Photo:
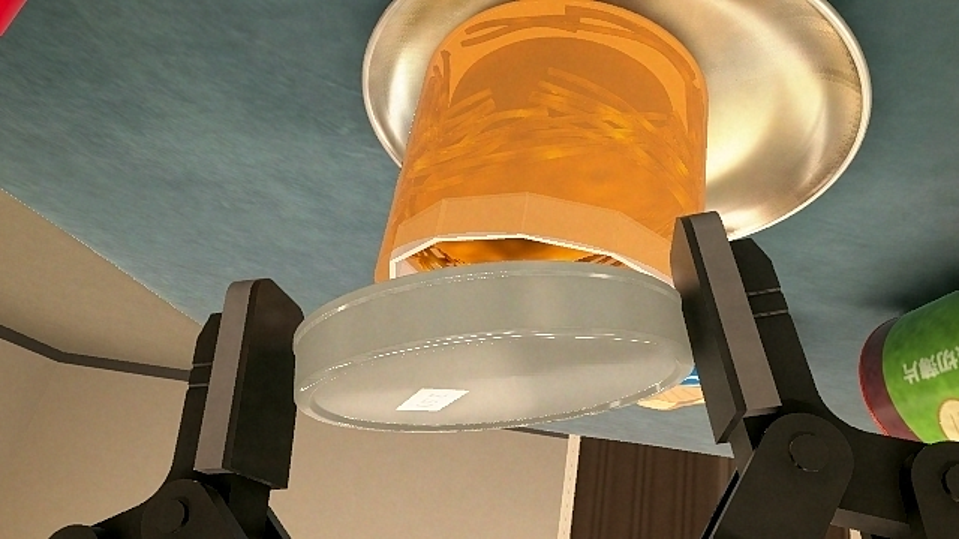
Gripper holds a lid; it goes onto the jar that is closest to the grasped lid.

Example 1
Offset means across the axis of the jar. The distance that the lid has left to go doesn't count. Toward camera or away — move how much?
17.7 mm away from the camera.

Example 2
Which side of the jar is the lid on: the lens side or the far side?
the lens side

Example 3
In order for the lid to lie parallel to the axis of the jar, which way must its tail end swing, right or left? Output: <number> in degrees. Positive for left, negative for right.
15

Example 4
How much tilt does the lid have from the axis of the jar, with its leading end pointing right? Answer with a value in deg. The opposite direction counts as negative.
-15

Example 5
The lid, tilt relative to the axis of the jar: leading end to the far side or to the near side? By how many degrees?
1 deg to the near side

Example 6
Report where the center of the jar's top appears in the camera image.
(532,307)

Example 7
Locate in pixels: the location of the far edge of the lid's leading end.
(486,384)

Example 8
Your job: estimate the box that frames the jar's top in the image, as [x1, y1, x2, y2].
[388, 235, 688, 357]

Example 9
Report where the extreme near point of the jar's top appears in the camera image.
(549,239)

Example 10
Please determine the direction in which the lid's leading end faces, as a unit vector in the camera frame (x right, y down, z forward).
[-0.08, -0.91, 0.40]

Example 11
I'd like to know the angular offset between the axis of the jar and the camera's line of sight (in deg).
68

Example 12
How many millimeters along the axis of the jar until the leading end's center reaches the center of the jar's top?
16.3 mm

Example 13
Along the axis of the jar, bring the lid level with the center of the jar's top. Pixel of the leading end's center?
(502,274)
